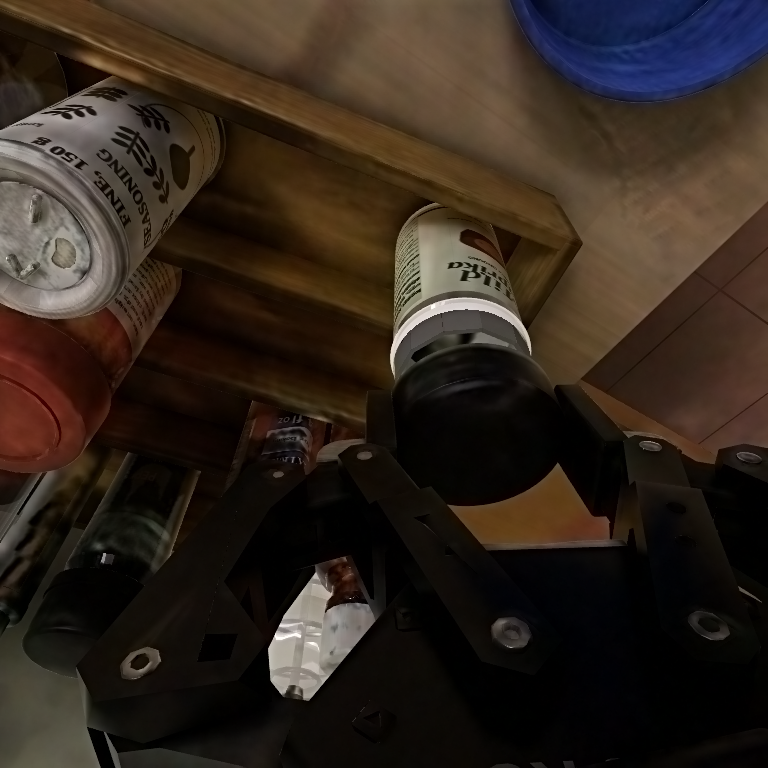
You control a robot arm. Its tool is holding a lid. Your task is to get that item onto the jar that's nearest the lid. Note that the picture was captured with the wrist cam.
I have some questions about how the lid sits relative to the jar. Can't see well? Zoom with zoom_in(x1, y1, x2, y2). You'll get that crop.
zoom_in(350, 230, 620, 500)
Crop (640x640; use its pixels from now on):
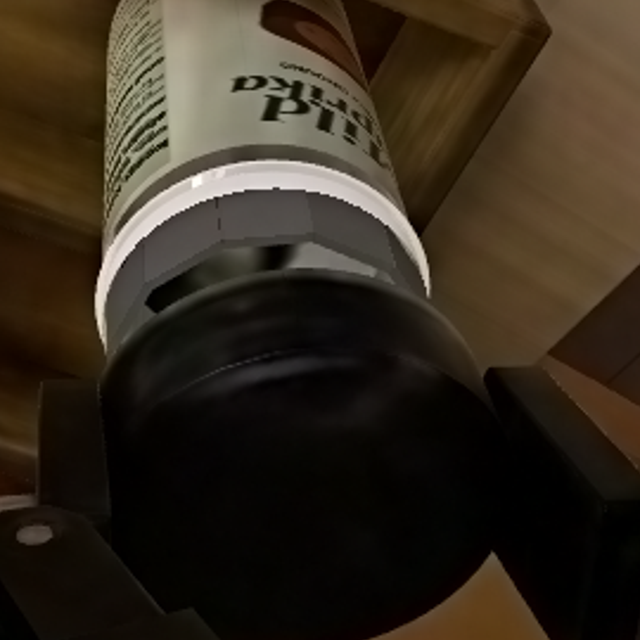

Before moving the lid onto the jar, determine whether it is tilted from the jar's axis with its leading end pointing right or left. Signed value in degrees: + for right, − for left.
-3

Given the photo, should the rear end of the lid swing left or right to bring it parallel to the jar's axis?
left

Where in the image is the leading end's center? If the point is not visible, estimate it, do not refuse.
(282,432)

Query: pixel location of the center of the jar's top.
(270,372)

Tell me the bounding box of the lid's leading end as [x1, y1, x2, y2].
[84, 267, 482, 570]

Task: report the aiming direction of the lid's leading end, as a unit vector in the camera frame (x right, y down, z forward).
[-0.04, -0.61, 0.79]

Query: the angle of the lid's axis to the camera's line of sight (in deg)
42

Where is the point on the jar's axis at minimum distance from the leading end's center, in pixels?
(279,433)
